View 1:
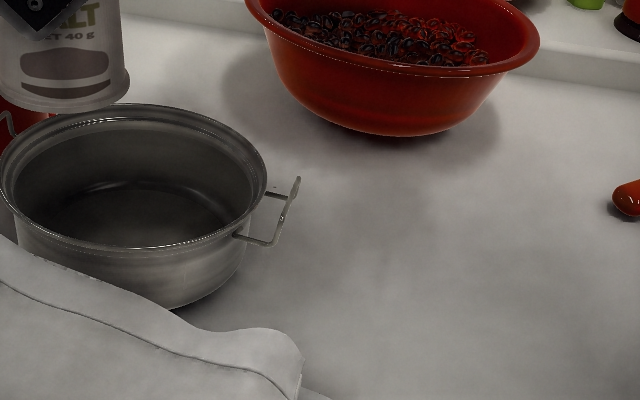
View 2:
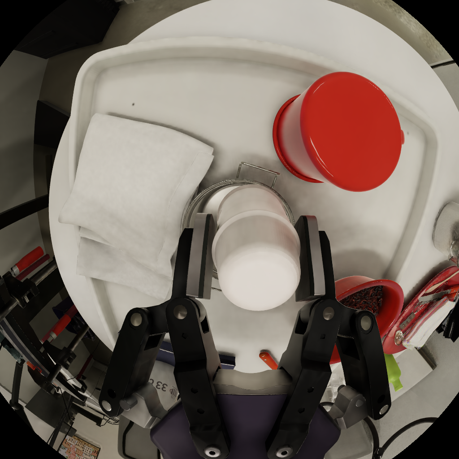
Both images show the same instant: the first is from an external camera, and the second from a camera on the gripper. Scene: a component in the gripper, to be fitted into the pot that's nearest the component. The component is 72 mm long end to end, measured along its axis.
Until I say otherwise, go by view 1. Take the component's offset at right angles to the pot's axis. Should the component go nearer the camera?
Yes
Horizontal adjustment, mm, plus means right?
25 mm
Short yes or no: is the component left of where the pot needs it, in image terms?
Yes
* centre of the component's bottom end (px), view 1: (64, 83)
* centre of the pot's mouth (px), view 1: (137, 166)
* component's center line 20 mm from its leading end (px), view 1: (60, 31)
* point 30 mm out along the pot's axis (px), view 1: (137, 95)
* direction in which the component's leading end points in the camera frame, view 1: [-0.13, 0.81, 0.57]
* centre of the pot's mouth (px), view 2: (238, 237)
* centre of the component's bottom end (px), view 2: (251, 218)
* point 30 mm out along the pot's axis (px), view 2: (238, 254)
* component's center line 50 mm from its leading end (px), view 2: (256, 255)
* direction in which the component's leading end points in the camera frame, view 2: [0.06, -0.36, 0.93]
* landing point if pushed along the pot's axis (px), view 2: (249, 207)
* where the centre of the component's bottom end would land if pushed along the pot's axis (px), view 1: (68, 149)
